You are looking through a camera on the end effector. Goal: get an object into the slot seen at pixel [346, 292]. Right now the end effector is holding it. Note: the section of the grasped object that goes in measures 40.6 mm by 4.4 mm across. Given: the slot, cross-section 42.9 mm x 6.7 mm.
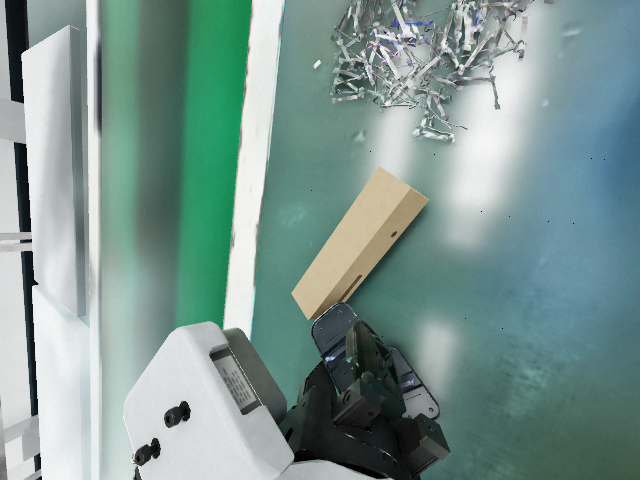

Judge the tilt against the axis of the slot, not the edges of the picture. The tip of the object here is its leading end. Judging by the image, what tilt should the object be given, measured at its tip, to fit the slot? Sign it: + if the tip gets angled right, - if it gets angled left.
-2.9°
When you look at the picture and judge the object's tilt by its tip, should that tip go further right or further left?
The tip should go further left.
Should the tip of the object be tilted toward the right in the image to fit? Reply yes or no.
no
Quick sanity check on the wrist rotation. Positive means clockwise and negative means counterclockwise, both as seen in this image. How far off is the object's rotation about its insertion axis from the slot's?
23.6°
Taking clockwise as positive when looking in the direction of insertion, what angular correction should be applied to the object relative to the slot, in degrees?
-23.6°
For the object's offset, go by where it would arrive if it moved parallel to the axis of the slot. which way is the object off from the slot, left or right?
left
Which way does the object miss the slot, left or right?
left
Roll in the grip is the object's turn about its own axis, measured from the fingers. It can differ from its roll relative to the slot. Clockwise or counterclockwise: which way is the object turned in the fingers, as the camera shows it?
clockwise
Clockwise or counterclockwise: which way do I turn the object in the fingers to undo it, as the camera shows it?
counterclockwise
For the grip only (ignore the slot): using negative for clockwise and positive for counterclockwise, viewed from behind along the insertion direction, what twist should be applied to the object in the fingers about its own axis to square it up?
15.4°
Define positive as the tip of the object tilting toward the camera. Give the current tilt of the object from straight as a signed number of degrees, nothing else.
-9.8
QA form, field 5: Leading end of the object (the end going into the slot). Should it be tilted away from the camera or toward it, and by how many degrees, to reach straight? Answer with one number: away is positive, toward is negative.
-9.8°
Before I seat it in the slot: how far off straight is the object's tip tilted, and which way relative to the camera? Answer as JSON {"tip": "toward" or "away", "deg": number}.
{"tip": "away", "deg": 9.8}
